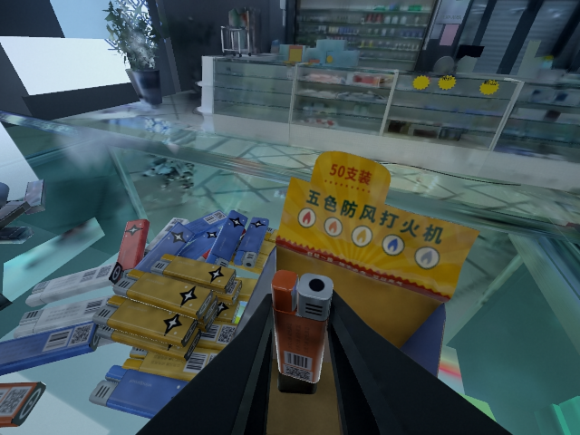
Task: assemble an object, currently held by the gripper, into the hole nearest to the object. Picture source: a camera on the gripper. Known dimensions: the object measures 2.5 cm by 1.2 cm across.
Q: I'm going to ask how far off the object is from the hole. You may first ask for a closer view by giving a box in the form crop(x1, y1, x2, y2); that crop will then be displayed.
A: crop(220, 265, 390, 435)
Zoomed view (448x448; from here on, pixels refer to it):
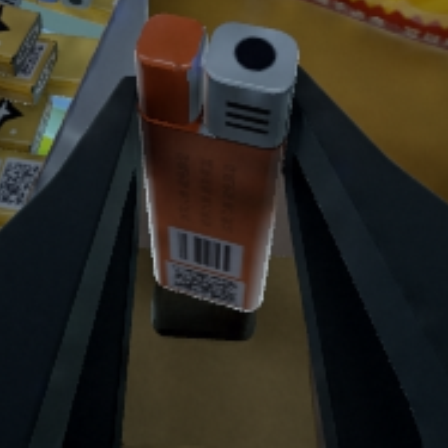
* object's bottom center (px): (210, 271)
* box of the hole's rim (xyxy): [149, 276, 256, 342]
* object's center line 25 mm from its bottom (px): (211, 221)
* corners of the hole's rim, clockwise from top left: (153, 276), (254, 282), (256, 342), (149, 335)
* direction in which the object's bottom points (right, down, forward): [0.02, 0.80, 0.60]
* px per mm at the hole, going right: 4.1
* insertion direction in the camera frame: [-0.05, 0.80, 0.60]
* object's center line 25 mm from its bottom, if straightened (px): (219, 221)
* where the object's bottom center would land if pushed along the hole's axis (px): (204, 306)
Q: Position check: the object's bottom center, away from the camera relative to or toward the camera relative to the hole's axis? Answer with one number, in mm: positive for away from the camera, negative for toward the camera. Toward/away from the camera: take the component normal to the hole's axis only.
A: 0.3
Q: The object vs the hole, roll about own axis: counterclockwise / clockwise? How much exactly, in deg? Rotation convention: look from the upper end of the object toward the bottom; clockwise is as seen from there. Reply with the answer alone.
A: 12.7° clockwise
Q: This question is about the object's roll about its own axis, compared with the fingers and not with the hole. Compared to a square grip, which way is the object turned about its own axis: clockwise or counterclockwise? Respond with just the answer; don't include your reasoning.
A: clockwise
